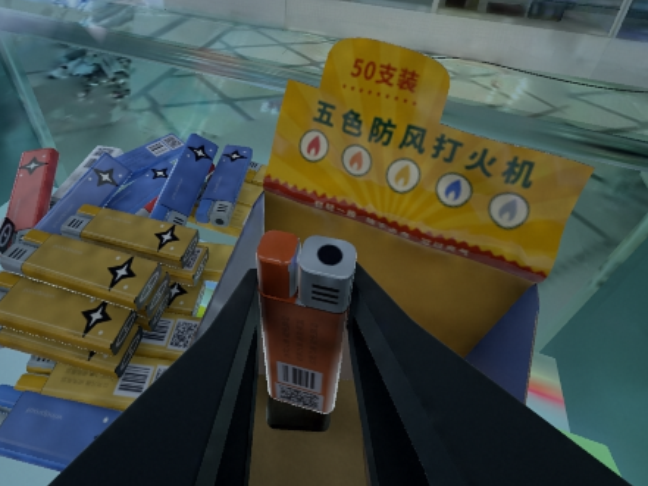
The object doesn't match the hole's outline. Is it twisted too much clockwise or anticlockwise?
clockwise

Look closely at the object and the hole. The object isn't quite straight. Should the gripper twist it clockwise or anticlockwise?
anticlockwise

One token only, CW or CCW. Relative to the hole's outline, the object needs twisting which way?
CCW

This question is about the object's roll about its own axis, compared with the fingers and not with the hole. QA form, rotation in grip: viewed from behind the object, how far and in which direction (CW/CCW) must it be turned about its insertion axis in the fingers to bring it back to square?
15° CCW

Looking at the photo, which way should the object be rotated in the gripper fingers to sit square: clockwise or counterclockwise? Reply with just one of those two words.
counterclockwise

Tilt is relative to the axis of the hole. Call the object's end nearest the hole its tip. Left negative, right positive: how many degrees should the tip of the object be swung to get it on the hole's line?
-4°

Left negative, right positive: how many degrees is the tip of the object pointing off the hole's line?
4°

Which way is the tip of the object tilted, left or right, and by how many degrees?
Right, 4 degrees
